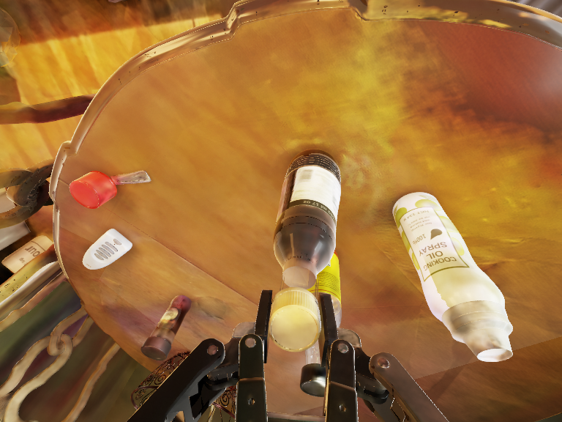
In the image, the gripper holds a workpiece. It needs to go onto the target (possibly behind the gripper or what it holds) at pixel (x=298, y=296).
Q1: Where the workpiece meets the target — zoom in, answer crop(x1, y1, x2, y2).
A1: crop(220, 250, 330, 360)
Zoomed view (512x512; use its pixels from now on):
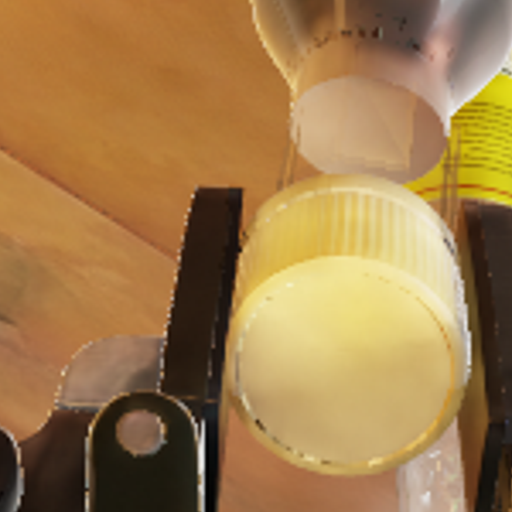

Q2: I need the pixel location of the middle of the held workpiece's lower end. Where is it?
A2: x=346, y=279

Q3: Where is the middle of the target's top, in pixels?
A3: x=363, y=219

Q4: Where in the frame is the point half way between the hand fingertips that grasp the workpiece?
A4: x=347, y=241

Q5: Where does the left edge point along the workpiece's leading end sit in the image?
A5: x=230, y=264

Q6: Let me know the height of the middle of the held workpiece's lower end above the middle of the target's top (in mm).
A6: 8.2 mm

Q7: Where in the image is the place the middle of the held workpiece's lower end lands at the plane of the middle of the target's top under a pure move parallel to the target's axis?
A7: x=352, y=232

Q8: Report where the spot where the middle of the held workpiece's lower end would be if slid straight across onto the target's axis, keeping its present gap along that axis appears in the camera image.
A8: x=357, y=266

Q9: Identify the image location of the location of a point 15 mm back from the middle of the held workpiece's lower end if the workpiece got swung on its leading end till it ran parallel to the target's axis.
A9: x=334, y=376

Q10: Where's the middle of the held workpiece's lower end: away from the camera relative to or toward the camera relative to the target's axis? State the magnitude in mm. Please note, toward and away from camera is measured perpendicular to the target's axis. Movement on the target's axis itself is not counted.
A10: away, 3.2 mm

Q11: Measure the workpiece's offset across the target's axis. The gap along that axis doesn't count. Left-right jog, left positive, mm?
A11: -1.3 mm

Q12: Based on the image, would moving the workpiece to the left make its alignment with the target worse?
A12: Yes

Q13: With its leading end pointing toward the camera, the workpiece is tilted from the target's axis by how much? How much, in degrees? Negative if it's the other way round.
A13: -21
